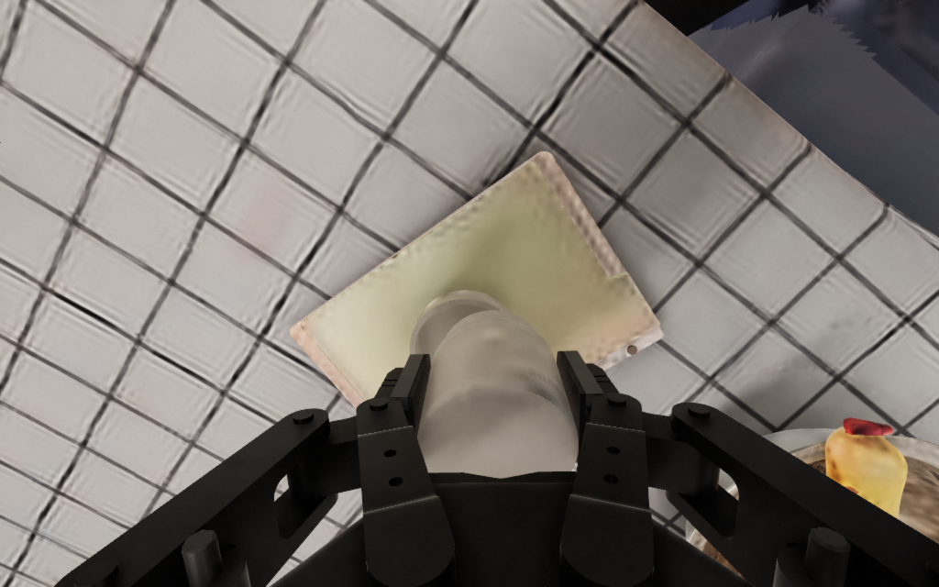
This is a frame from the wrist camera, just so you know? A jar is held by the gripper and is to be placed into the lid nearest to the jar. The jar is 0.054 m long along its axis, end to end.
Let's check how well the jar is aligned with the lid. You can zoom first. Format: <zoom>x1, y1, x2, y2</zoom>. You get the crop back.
<zoom>390, 200, 690, 500</zoom>
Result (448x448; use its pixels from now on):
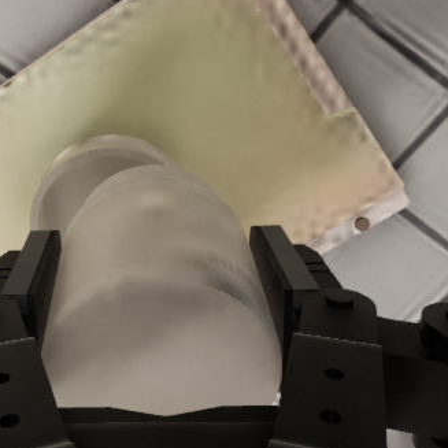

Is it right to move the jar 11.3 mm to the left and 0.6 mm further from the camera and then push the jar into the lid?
No. Swing the jar's tail end 5 degrees nearer to the camera, pivoting on its leading end. Then make that move, and guide it straight in.

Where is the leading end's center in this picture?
[153, 234]

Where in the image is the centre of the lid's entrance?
[112, 227]

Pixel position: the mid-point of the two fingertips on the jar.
[156, 271]

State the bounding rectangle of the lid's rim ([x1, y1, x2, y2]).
[37, 156, 188, 293]

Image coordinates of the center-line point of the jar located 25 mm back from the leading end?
[156, 289]

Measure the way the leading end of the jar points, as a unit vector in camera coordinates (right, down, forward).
[0.02, -0.38, 0.92]

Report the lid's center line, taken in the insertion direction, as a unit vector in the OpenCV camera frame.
[0.02, -0.31, 0.95]

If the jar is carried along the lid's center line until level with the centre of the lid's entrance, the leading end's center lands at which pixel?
[153, 225]

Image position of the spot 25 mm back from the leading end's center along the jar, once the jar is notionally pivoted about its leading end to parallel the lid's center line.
[156, 282]
